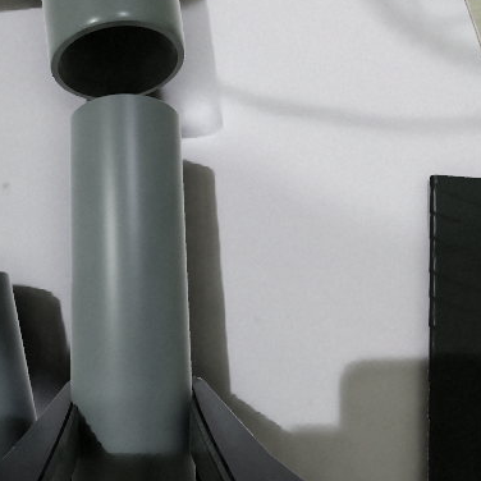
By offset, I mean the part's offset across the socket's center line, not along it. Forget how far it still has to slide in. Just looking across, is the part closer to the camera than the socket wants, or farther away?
farther away
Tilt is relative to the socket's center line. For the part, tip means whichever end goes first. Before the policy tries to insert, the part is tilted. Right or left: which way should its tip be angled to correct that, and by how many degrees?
Left, 5 degrees
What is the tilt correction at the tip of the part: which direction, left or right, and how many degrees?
Left, 5°
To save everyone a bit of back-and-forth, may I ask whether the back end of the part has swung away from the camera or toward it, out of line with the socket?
Toward
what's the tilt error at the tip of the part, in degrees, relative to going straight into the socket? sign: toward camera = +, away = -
-4°
